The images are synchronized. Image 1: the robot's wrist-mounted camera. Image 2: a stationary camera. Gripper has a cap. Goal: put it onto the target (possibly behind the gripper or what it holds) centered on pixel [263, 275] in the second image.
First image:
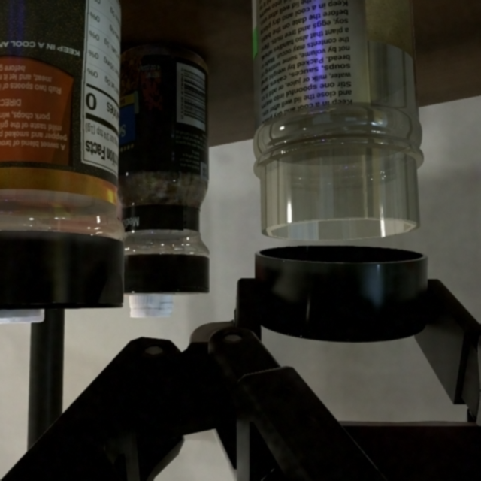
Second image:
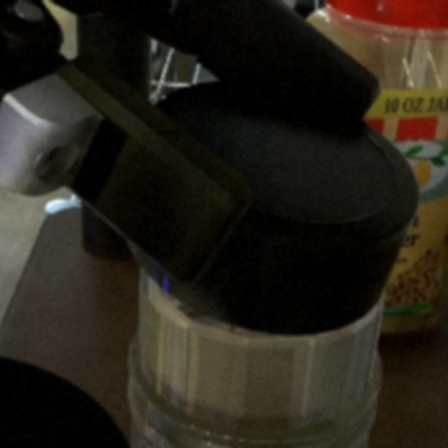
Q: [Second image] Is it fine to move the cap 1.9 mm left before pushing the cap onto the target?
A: Not yet. That move goes the wrong way. Swing the cap's back end 10° left and 6° to the far side, pivoting on its leading end. Move the cap 1.9 mm right. Then slide it straight on.
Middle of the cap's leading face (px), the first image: (338, 252)
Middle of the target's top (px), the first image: (338, 231)
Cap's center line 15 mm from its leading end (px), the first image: (337, 298)
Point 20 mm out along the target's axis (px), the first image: (341, 292)
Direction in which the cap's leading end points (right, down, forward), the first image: [0.00, -1.00, -0.08]
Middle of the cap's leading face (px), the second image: (257, 243)
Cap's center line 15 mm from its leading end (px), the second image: (276, 183)
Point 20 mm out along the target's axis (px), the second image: (271, 188)
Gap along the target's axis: 7.3 mm
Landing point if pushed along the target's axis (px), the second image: (254, 273)
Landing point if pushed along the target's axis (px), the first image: (337, 230)

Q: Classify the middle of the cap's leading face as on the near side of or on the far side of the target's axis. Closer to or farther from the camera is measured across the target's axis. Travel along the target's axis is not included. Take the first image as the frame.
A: Near side

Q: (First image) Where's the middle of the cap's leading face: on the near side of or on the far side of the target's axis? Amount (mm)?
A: 1.9 mm to the near side
